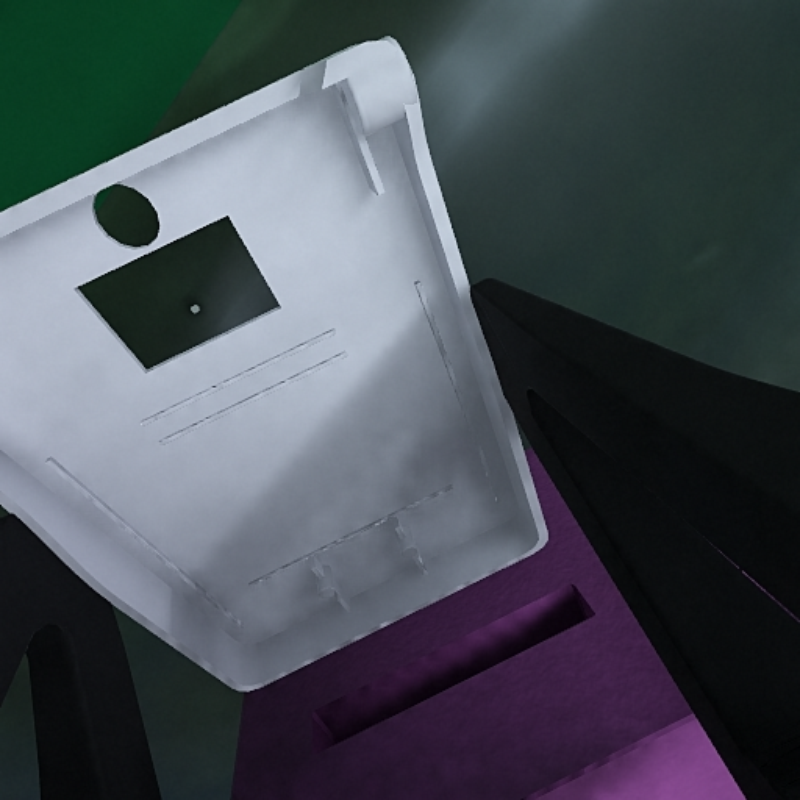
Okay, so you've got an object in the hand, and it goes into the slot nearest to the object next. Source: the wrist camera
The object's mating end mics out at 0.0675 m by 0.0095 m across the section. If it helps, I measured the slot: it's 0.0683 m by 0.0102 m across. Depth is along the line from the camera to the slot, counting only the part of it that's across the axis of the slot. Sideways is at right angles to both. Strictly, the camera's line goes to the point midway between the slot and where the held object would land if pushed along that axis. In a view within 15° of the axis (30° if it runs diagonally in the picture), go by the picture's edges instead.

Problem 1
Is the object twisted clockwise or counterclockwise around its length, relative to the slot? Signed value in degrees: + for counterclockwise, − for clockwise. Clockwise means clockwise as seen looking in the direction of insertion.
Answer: 0
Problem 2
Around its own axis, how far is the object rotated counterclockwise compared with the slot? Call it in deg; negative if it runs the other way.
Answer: 0
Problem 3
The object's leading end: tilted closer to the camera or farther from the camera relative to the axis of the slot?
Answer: farther
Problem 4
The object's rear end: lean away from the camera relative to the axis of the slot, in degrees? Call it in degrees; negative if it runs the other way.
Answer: -13
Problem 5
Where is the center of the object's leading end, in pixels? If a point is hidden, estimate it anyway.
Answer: x=392, y=601
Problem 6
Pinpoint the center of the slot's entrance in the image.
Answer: x=448, y=665
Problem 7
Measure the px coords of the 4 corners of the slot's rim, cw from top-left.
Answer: x=311, y=711, x=572, y=582, x=596, y=615, x=312, y=756
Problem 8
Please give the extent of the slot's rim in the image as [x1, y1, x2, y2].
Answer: [311, 582, 596, 756]
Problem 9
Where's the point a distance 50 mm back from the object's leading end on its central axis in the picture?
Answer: x=269, y=431
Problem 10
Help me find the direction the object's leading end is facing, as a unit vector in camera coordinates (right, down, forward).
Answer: [0.35, 0.73, 0.59]
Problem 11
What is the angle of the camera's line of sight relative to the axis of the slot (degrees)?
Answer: 40°
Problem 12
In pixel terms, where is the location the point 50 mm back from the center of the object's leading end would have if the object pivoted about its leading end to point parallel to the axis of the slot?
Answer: x=267, y=397
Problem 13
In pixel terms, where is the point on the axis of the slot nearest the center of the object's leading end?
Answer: x=404, y=591
